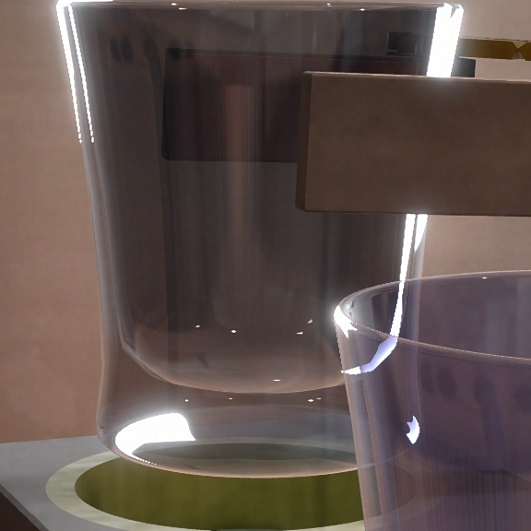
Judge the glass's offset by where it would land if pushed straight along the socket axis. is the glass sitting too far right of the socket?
yes
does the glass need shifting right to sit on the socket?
no
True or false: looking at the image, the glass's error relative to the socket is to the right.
True
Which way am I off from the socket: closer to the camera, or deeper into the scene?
Deeper into the scene.
